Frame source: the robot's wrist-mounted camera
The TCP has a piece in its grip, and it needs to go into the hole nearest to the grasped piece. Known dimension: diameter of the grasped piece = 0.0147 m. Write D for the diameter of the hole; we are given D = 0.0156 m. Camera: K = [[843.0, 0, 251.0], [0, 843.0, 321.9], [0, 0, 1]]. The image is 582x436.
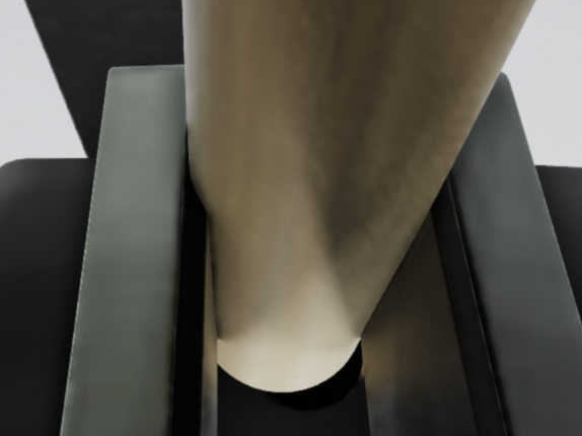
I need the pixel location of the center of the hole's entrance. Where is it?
(304, 342)
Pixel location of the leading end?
(280, 310)
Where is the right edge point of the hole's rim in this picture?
(372, 341)
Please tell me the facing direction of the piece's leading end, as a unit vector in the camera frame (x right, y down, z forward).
[-0.03, 0.27, 0.96]
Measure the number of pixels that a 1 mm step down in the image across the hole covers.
8.6
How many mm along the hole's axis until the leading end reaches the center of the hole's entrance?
Unclear from nearly end-on: roughly 14 to 25 mm. A side view would help.
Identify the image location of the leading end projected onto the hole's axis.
(298, 320)
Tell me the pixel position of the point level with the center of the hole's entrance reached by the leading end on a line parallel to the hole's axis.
(290, 334)
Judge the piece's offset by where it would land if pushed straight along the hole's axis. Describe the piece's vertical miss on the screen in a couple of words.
Too far up
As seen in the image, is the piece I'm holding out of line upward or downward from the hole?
upward
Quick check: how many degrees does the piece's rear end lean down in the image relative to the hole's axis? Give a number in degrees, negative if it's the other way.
-10
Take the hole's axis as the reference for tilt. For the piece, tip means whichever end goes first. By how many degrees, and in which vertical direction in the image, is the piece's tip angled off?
10° down
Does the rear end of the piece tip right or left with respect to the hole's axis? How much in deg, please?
Right, 6°
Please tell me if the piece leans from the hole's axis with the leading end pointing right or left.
Left
